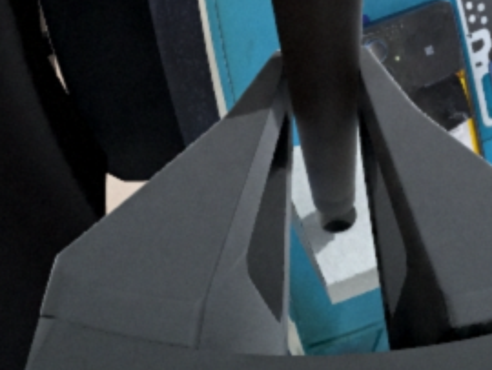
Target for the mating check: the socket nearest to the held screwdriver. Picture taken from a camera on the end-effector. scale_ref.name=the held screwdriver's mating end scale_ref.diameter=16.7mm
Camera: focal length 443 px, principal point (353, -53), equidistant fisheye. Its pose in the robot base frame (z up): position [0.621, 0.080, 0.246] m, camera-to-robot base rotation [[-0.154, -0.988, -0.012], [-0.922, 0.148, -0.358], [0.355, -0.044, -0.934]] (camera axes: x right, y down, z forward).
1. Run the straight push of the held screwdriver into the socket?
Not yet. Tilt the held screwdriver's rear end 4° farther from the camera, pivoting on its leading end. Then slide it straight in.
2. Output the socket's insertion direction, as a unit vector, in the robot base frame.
[-0.83, -0.08, -0.55]
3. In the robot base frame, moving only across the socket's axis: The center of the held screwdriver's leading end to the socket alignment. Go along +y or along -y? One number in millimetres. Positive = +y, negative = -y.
0
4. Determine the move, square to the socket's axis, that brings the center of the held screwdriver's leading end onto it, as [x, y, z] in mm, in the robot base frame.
[0.2, -0.1, -0.3]
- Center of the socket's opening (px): (335, 214)
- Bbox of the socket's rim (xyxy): [315, 196, 356, 233]
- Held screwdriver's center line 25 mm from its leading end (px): (331, 174)
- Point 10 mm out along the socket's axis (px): (334, 205)
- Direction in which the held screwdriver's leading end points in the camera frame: [-0.01, 0.79, 0.61]
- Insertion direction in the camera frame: [0.01, 0.83, 0.55]
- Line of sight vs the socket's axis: 22°
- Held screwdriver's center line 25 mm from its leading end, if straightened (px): (330, 170)
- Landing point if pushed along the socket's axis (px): (336, 215)
